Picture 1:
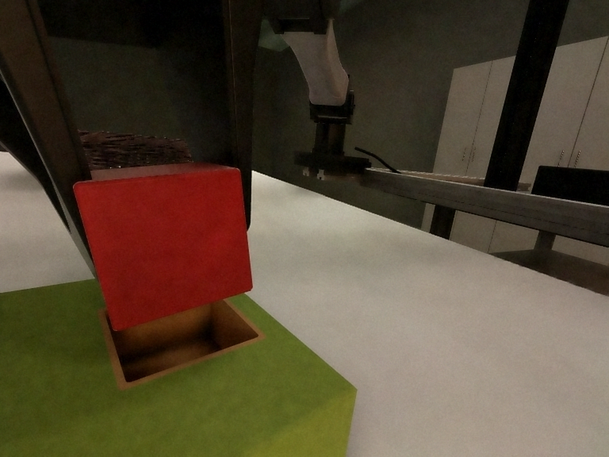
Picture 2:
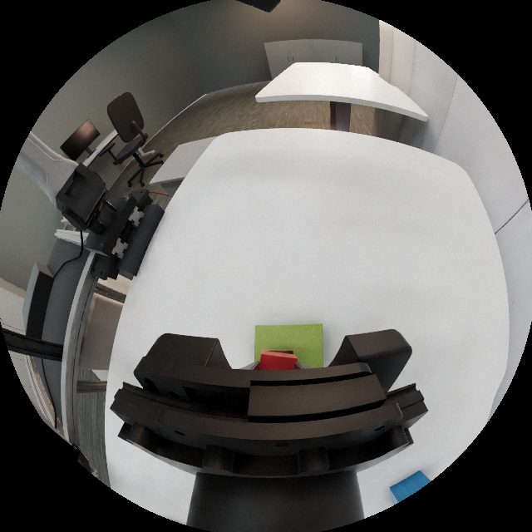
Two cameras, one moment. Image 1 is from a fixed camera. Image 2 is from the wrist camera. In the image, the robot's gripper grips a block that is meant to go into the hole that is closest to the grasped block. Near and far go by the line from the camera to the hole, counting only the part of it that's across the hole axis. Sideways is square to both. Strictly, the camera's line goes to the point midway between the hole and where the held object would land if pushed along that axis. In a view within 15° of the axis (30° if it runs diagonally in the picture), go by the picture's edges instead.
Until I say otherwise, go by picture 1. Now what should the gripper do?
Tilt the block's rear end 9° right, pivoting on its leading end. Roll it 8° counterclockwise, as seen from its rear end. Then push it straight in.

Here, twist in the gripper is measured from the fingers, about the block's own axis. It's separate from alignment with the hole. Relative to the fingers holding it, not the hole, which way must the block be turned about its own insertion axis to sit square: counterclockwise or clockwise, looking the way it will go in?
Counterclockwise

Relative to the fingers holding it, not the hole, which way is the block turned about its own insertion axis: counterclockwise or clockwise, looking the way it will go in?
Clockwise

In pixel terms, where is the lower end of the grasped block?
(179, 283)

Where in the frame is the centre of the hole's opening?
(180, 323)

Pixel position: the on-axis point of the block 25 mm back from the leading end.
(161, 185)

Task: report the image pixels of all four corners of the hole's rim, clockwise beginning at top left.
(103, 310), (211, 287), (260, 336), (126, 383)

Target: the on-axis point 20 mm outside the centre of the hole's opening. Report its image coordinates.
(180, 250)

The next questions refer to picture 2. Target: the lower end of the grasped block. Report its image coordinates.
(276, 367)

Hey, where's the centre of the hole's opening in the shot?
(277, 366)

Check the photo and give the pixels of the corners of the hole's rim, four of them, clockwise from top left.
(262, 350), (293, 350), (292, 381), (262, 380)

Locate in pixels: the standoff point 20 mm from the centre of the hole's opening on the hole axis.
(274, 368)

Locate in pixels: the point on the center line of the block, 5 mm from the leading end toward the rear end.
(276, 368)

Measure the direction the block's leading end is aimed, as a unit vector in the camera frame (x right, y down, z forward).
[0.05, 0.34, 0.94]

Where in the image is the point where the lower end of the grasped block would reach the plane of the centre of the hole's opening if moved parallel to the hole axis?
(277, 366)

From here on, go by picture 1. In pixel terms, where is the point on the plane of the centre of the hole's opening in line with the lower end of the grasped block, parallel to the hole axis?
(179, 322)

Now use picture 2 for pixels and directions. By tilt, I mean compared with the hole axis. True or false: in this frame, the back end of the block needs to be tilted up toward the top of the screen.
True
